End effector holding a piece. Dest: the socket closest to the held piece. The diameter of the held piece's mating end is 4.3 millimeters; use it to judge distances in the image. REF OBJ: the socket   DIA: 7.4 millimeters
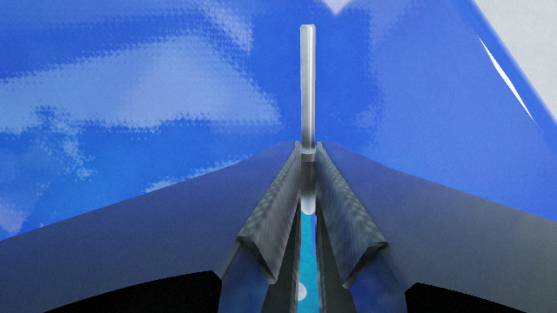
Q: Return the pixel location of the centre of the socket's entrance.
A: (295,290)

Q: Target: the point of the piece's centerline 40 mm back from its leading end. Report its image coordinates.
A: (307,64)

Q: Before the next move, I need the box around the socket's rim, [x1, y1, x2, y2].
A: [284, 281, 306, 300]

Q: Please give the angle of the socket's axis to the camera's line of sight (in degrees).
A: 39°

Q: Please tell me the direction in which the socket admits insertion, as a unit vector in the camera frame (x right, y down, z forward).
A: [-0.10, 0.88, 0.47]

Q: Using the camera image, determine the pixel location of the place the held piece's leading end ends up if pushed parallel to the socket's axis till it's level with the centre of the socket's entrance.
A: (292,299)

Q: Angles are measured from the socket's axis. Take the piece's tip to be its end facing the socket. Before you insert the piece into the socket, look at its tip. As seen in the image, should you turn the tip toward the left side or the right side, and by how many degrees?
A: The left side, 9 degrees

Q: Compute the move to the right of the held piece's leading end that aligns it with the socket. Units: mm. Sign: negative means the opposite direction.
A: +1

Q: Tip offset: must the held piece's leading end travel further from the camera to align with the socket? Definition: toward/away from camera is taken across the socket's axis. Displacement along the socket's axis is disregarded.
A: Yes

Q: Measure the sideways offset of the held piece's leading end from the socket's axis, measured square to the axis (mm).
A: 4 mm
